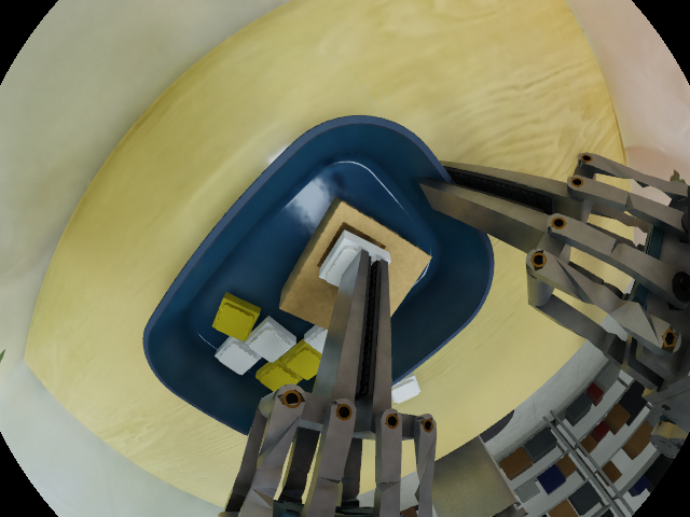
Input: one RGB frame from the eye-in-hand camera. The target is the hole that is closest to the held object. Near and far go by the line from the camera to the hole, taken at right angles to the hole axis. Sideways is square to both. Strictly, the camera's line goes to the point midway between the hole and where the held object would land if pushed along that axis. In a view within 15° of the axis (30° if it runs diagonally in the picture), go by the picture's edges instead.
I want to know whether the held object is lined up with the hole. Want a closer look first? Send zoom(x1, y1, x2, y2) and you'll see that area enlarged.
zoom(280, 130, 430, 280)
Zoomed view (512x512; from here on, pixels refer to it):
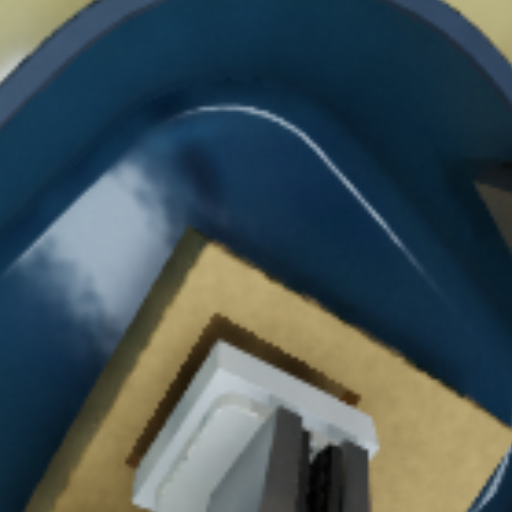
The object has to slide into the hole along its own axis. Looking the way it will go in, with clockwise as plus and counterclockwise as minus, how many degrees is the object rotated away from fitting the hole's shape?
-3°
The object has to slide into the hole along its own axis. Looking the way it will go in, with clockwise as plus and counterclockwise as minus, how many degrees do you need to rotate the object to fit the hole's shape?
+3°
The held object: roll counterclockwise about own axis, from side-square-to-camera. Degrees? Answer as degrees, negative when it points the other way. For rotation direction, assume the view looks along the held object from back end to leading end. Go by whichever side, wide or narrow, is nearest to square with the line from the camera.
-32
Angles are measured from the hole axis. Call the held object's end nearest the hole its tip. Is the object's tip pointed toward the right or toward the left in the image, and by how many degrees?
Toward the right, 14°
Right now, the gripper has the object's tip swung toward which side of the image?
Right
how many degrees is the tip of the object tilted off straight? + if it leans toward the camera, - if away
+10°
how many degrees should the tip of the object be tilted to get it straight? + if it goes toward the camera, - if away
-10°
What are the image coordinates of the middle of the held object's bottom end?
(252, 444)
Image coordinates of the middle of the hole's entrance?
(244, 429)
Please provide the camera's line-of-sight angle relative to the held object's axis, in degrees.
35°
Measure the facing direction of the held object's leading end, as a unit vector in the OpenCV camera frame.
[0.01, -0.57, 0.82]
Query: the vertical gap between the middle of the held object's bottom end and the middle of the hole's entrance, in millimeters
7.8 mm
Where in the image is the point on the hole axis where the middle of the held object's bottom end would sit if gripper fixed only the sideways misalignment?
(251, 443)
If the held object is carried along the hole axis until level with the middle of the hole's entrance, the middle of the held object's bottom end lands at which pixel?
(244, 430)
